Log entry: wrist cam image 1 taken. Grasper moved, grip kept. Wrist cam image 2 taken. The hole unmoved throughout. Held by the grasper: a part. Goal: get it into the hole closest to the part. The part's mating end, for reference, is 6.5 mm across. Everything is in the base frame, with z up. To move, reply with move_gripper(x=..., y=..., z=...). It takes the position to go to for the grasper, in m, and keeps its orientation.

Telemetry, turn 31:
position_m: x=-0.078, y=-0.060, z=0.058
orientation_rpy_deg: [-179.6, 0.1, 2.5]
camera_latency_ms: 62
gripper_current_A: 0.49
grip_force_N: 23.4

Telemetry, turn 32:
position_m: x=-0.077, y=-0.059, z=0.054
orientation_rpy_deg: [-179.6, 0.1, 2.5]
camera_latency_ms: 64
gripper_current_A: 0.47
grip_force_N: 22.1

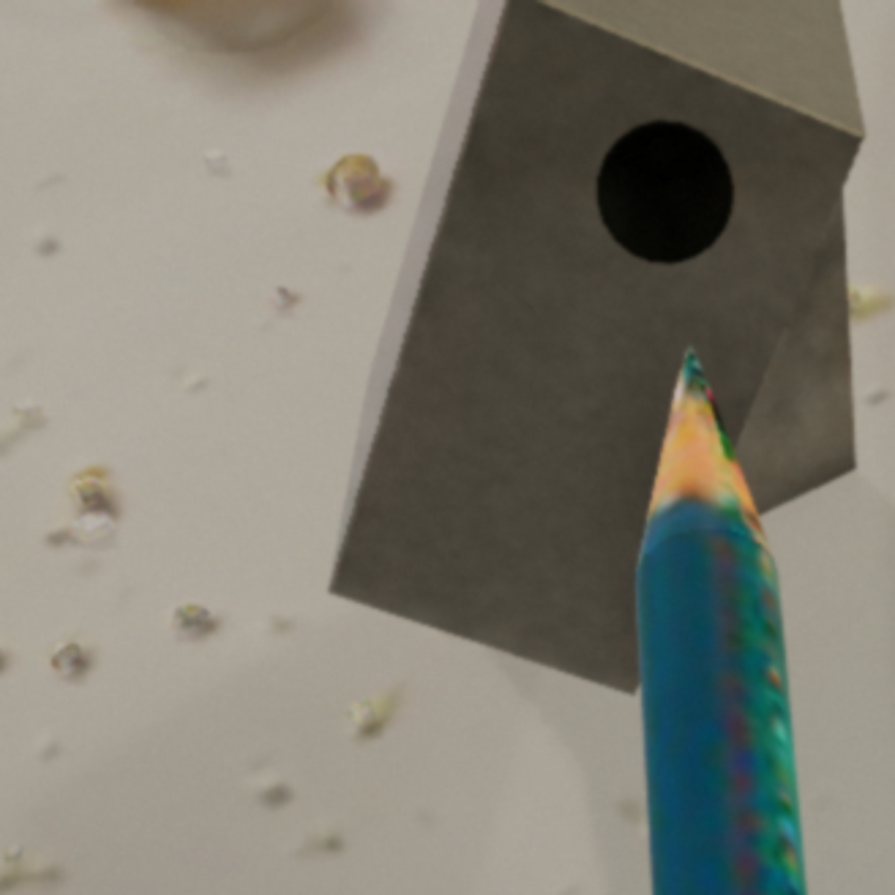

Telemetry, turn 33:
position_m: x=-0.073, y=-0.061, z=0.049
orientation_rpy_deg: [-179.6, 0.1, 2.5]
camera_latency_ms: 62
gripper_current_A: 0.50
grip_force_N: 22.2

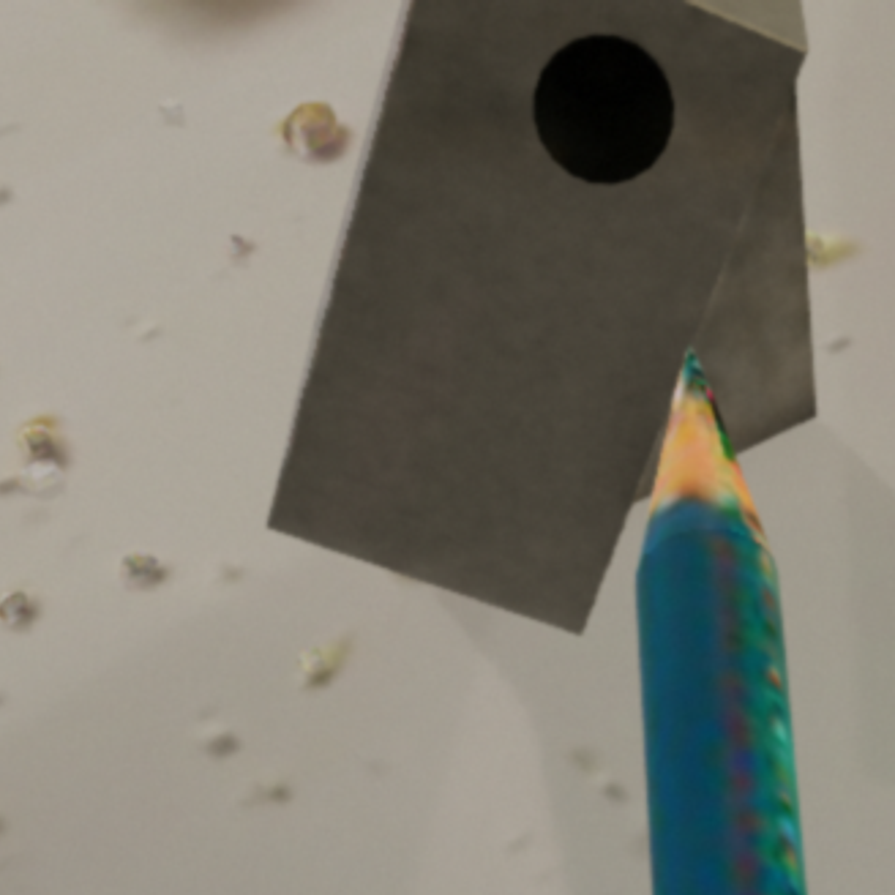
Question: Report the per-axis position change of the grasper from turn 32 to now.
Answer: x=0.004, y=-0.002, z=-0.005
